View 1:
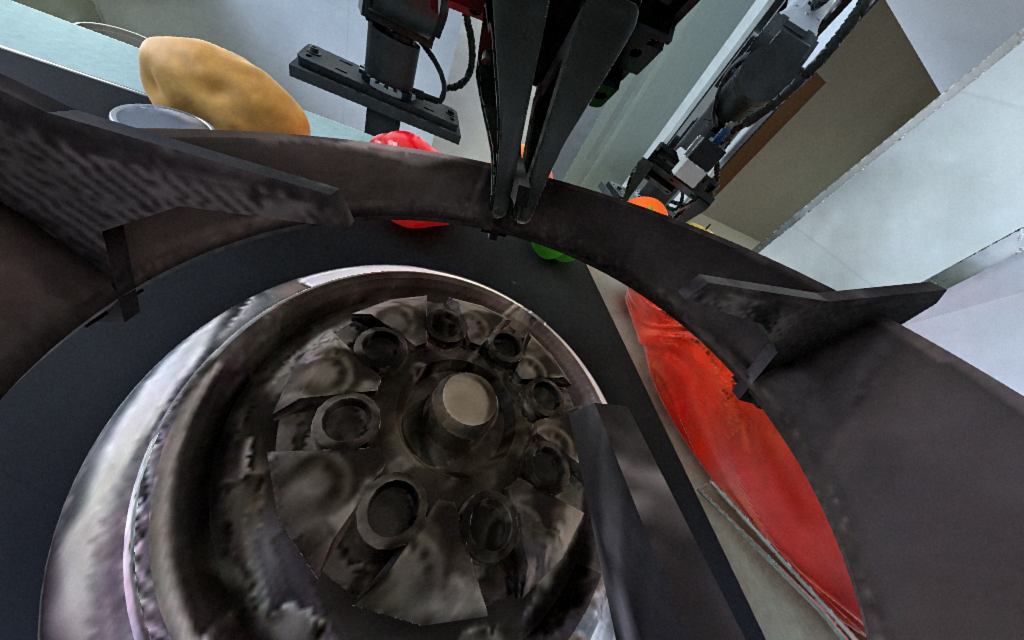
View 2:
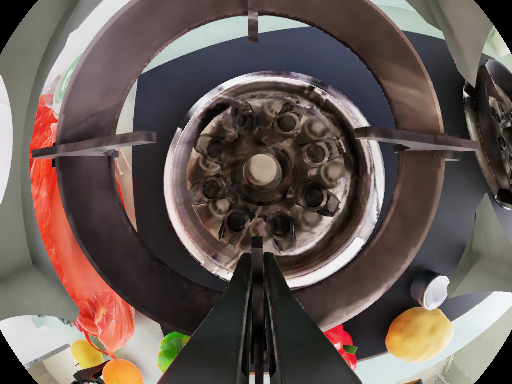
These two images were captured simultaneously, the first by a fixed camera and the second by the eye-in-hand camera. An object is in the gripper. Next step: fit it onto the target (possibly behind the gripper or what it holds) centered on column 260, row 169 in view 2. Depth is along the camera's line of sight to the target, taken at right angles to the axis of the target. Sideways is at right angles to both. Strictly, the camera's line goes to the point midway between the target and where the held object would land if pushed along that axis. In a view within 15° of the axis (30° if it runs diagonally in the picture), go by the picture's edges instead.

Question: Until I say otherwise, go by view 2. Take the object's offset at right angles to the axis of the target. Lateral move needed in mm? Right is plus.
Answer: -2.4 mm
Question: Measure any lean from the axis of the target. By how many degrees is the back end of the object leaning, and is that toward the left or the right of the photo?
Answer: 9°, toward the right.
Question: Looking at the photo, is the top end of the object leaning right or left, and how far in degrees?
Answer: Right, 9°
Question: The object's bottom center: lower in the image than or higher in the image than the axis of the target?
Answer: Higher
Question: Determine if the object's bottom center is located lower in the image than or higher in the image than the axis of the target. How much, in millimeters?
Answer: Higher, 9.2 mm
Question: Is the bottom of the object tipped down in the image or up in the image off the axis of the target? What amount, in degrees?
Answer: Up, 9°
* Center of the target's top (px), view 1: [470, 397]
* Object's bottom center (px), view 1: [499, 368]
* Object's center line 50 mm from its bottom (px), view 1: [548, 236]
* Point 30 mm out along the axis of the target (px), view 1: [496, 362]
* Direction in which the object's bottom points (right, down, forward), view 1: [-0.27, 0.76, 0.59]
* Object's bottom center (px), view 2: [255, 144]
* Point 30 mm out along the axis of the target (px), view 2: [254, 161]
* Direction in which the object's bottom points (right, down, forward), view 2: [0.00, -0.09, 1.00]
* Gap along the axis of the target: 39.4 mm
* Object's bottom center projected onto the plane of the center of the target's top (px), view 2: [263, 158]
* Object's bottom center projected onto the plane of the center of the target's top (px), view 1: [464, 415]
